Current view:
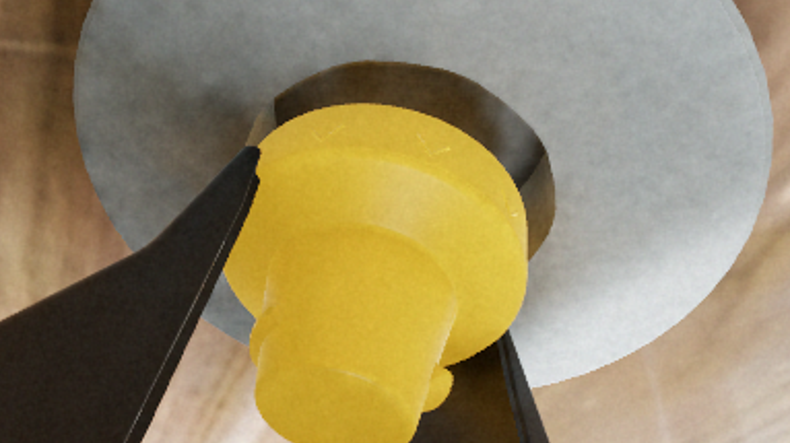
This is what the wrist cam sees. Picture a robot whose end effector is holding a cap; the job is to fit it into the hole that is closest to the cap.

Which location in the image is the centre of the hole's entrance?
x=392, y=200
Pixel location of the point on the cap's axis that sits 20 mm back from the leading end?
x=351, y=338
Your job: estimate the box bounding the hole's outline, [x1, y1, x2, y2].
[240, 60, 555, 305]
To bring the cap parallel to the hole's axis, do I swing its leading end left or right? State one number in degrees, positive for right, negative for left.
-0.6
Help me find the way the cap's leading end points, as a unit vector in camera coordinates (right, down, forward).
[0.19, -0.63, 0.75]
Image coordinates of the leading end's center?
x=377, y=226
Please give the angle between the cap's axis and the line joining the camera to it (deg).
43.1
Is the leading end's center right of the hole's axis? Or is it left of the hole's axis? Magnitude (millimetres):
1.3 mm left
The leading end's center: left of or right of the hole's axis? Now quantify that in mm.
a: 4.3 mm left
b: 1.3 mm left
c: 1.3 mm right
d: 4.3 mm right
b
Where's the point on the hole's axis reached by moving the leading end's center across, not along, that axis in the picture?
x=390, y=208
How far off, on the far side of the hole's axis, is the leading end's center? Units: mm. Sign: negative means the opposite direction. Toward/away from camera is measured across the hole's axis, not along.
+3.8
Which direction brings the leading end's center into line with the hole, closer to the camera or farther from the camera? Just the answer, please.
Closer
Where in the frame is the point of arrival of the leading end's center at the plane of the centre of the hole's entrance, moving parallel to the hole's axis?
x=379, y=218
